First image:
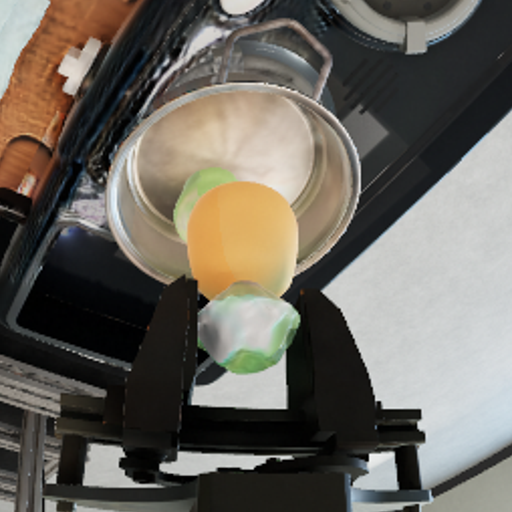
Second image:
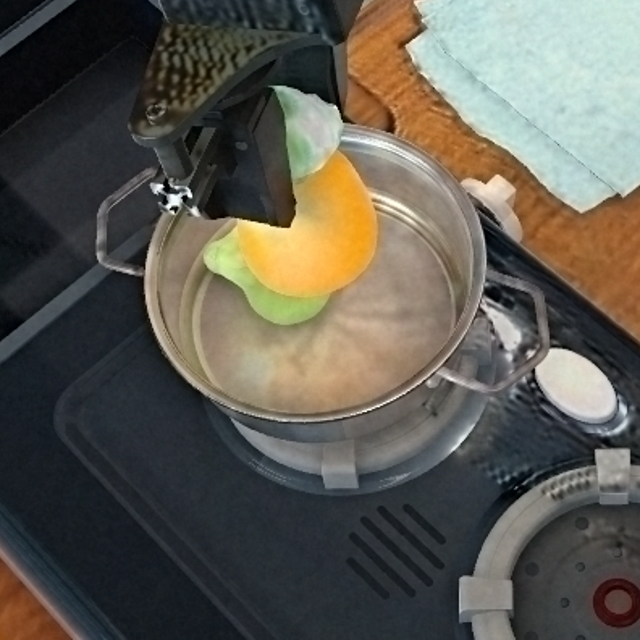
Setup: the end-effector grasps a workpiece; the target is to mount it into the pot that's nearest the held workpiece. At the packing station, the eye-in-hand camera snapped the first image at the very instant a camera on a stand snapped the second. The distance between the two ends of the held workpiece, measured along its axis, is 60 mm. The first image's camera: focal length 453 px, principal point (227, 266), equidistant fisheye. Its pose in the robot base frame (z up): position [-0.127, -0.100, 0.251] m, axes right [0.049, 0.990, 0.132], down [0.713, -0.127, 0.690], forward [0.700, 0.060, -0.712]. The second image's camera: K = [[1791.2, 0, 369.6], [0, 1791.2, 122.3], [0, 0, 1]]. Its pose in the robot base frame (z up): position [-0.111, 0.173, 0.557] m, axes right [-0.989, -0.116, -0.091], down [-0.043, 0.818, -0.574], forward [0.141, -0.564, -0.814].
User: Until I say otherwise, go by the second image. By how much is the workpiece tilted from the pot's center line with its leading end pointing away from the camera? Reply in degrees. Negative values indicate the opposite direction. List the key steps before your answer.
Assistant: If it were straight, the workpiece would be seen about 32° from end-on
It's seen about 41° from end-on
Its rear end leans 41 - 32 = 9° further from the camera, so its leading end points nearer to the camera
So: -9
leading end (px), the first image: (241, 218)
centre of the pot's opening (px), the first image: (237, 205)
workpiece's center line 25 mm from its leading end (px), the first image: (243, 270)
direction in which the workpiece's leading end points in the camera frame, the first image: [0.00, -0.75, 0.66]
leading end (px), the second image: (313, 248)
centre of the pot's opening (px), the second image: (313, 264)
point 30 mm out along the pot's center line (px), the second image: (300, 209)
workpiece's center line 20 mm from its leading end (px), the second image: (300, 202)
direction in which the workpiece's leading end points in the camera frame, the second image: [0.15, 0.68, 0.72]
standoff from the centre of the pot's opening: 9.4 mm
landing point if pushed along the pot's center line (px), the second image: (316, 265)
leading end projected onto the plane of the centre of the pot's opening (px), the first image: (237, 203)

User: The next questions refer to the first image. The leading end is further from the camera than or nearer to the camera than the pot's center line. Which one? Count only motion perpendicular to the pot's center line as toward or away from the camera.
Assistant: nearer

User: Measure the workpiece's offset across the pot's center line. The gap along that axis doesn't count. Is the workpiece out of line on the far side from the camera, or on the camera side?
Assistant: On the camera side, 1.0 mm.
